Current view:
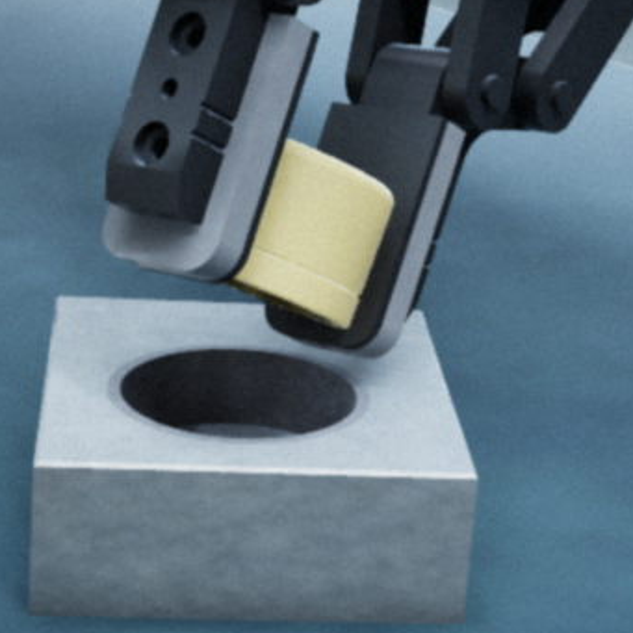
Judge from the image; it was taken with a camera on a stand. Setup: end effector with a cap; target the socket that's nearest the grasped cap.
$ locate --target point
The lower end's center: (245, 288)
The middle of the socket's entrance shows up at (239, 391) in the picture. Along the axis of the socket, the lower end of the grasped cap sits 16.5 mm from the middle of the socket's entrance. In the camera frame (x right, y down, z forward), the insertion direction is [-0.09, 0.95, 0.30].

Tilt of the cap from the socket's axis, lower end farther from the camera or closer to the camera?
closer

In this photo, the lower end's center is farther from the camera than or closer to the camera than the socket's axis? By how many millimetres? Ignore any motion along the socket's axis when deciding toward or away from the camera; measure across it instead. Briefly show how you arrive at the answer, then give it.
Lower end at (245, 288), socket at (239, 391)
Gap along the axis ≈ 16.5 mm
Pushed straight in, it lands at (239, 393)
Its miss has a component of 1.6 px closer to the camera
Scale that way ≈ 2.55 px/mm
Offset = 1.6 / 2.55 = 0.6 mm
Answer: closer, 0.6 mm

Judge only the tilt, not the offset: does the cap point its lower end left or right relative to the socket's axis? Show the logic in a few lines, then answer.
Lower end at (245, 288)
20 mm back along its center line: (297, 162)
If it were straight, that would be at (254, 156)
The difference has a component of 44.2 px right
At about 6.92 px/mm, that's 44.2 / 6.92 = 6.4 mm
Its top leans asin(6.4 / 20) = 19° that way, so its lower end points left
Answer: left
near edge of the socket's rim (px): (236, 438)
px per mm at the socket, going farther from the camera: 2.5
